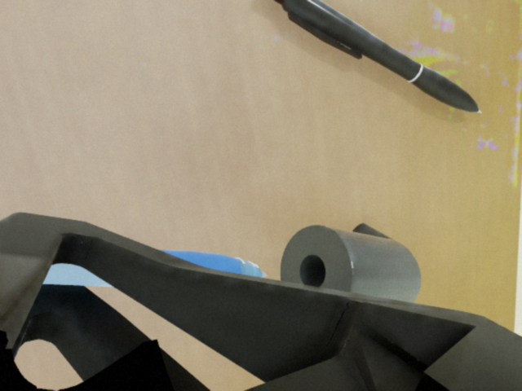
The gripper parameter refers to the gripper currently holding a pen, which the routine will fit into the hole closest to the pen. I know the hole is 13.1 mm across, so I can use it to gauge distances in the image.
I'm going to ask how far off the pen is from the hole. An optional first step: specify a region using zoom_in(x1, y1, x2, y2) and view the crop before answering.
zoom_in(200, 180, 350, 330)
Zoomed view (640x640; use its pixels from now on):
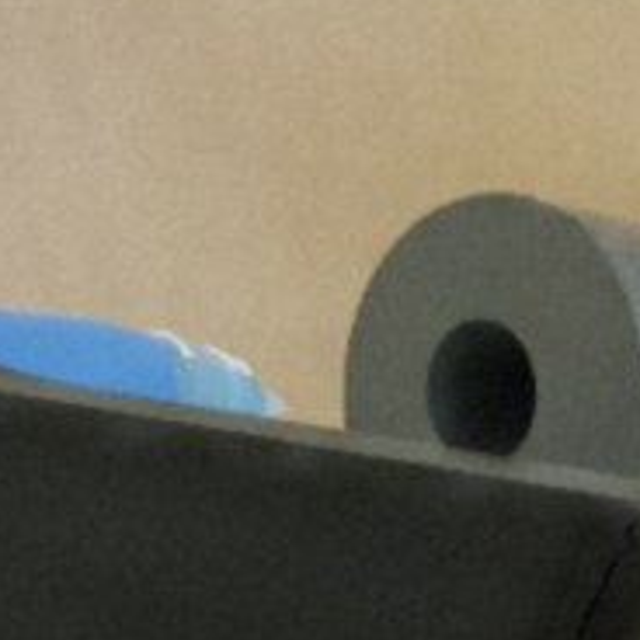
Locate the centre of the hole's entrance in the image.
(479, 391)
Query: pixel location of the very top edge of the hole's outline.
(479, 318)
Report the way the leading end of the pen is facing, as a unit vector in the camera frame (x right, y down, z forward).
[0.63, 0.22, 0.74]
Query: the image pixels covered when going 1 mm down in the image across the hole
11.2
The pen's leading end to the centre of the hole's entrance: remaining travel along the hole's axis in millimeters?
18.6 mm
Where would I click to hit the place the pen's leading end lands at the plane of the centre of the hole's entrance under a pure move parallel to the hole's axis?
(429, 411)
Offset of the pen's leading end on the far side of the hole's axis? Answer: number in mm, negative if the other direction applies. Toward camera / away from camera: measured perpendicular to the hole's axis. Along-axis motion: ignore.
6.1
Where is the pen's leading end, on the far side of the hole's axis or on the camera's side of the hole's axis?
far side
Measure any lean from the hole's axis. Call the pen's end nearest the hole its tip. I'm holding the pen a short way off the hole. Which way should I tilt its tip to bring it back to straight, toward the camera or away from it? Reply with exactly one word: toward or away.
toward
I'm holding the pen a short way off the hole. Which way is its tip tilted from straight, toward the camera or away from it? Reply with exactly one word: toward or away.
away
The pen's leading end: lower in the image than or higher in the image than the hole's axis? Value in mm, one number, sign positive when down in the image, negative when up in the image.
2.0
